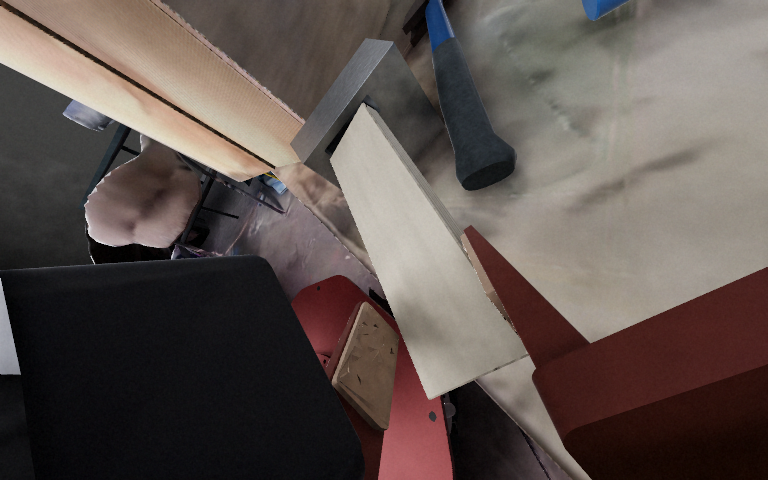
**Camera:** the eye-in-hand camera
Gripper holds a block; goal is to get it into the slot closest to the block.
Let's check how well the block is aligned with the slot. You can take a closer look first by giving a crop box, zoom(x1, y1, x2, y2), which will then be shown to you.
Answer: zoom(270, 40, 670, 440)
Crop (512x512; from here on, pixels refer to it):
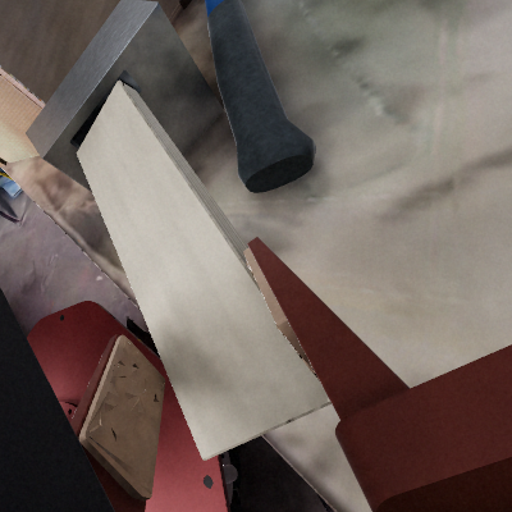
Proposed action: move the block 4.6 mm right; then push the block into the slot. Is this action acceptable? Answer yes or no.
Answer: No. Tilt the block's back end 6 degrees right and 12 degrees up in the image, pivoting on its leading end. Turn it 15 degrees clockwise, as seen from its back end. Then make that move, and guide it straight in.
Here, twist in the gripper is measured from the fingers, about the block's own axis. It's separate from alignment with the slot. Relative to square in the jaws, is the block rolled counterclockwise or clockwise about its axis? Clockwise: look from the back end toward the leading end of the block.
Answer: counterclockwise
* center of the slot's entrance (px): (105, 115)
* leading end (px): (104, 123)
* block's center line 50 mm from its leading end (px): (136, 182)
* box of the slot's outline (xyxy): [69, 68, 142, 157]
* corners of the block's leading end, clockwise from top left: (117, 79), (136, 90), (93, 160), (75, 153)
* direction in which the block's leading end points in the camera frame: [-0.36, -0.76, 0.54]
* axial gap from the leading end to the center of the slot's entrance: 9.5 mm
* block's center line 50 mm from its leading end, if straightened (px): (148, 160)
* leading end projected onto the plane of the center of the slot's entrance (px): (98, 118)
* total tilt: 13 degrees
